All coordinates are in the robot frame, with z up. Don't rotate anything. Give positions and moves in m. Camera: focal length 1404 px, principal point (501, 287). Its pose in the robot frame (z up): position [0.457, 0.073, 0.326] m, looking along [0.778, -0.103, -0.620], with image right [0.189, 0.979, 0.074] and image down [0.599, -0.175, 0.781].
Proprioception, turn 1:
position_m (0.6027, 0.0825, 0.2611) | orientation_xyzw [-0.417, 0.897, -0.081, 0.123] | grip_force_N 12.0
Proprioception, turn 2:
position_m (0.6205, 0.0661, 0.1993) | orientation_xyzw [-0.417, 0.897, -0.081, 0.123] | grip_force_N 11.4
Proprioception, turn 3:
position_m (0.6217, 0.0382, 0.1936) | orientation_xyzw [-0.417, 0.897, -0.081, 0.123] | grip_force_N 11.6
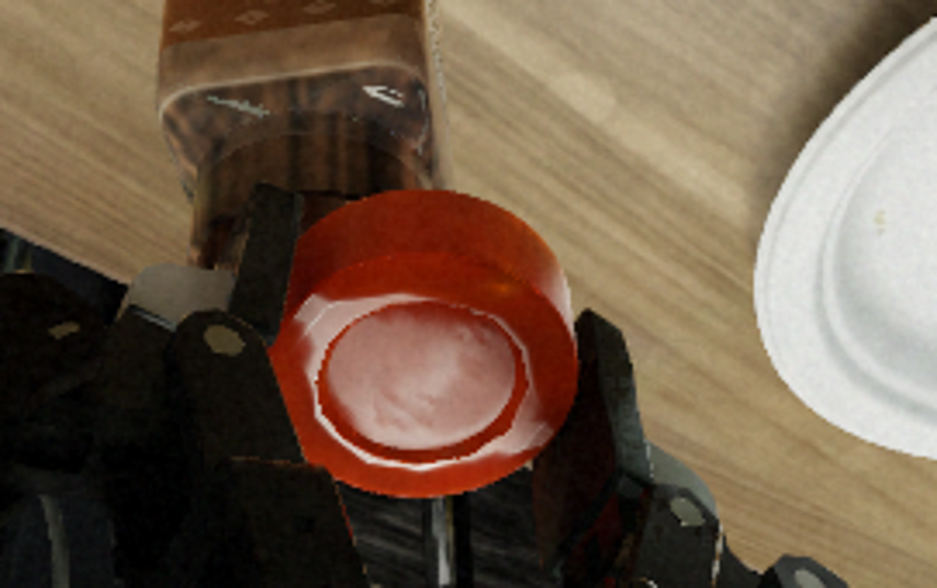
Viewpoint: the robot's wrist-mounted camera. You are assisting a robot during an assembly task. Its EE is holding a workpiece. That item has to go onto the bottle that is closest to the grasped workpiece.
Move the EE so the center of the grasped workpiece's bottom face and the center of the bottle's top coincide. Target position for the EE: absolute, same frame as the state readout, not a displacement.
(0.6181, 0.0228, 0.1846)

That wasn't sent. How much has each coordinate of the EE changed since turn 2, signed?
(0.0012, -0.0279, -0.0057)
